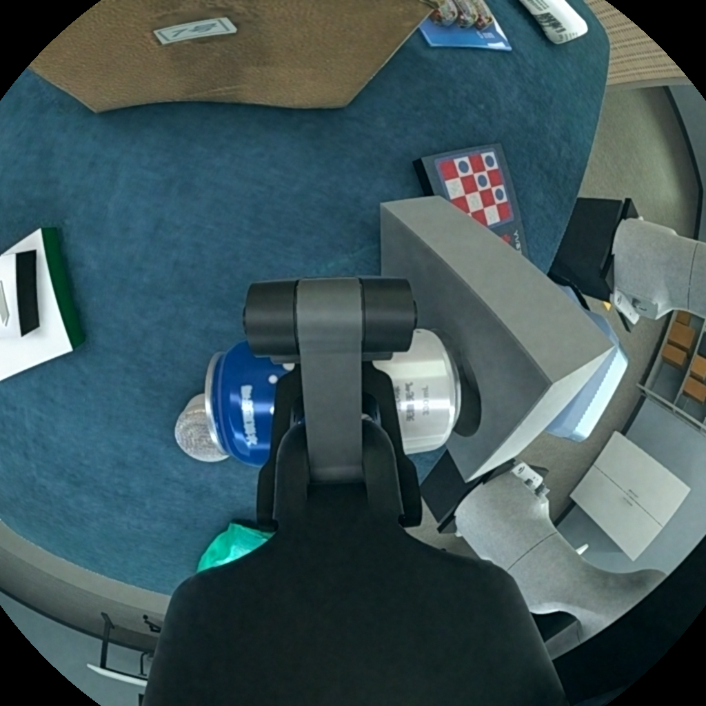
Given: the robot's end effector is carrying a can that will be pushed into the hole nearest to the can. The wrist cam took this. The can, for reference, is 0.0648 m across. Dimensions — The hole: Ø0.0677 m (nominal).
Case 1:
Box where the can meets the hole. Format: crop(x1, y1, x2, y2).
crop(200, 190, 590, 580)
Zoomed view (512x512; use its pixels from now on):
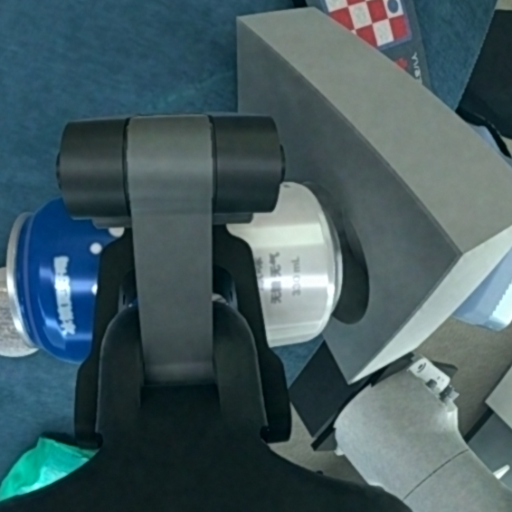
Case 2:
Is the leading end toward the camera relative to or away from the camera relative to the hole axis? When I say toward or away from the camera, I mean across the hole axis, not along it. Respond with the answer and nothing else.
Toward
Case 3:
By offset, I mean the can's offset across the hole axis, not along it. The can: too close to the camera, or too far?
Too close
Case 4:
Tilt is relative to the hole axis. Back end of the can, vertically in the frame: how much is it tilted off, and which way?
14°, up
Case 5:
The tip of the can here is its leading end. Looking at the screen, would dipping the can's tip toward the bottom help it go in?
No
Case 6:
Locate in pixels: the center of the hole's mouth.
(325, 254)
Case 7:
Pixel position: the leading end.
(315, 260)
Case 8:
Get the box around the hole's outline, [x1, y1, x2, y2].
[290, 181, 369, 324]
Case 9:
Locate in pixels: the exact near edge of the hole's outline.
(359, 240)
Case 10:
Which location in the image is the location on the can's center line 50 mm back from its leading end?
(195, 271)
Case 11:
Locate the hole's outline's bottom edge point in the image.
(350, 324)
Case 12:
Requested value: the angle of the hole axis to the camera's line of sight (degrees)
66°
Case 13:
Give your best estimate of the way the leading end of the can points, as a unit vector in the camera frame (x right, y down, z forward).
[0.99, -0.06, 0.14]
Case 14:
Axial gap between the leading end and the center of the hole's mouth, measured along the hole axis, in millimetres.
10.4 mm
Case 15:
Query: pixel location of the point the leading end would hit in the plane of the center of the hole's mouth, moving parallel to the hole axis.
(336, 251)
